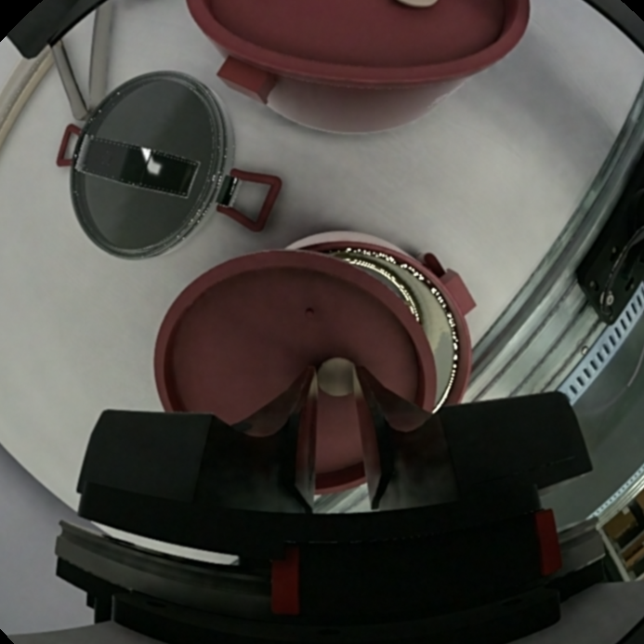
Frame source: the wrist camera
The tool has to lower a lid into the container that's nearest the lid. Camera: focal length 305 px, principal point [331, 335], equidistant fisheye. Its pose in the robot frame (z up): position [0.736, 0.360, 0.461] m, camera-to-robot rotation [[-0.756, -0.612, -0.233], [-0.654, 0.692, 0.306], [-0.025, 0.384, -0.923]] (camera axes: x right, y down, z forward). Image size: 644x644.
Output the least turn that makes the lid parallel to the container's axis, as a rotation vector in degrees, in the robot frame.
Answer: [0, 1, 0]

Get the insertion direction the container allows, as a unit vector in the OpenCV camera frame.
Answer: [0.03, -0.38, 0.92]

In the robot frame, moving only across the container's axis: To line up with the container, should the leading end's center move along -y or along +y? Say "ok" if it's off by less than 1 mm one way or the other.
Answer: -y

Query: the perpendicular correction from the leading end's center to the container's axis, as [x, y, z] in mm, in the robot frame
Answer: [-18.5, -19.9, 0.0]

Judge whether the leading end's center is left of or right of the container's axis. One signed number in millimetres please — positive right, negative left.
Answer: -26.4

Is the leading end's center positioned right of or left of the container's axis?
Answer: Left

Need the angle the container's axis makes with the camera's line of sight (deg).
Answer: 31 deg

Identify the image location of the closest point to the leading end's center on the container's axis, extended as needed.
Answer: [342, 384]

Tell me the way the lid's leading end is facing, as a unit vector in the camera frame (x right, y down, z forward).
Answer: [0.01, -0.39, 0.92]

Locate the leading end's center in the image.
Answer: [291, 387]

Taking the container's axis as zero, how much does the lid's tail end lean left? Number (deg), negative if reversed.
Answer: -1

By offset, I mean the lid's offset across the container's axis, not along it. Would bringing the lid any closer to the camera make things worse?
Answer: No

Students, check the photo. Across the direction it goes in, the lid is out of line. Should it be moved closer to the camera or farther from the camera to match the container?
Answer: Closer

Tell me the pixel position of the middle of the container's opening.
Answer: [342, 380]

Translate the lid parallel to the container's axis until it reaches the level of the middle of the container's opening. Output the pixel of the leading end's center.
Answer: [292, 384]

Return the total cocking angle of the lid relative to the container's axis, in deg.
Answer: 1 deg
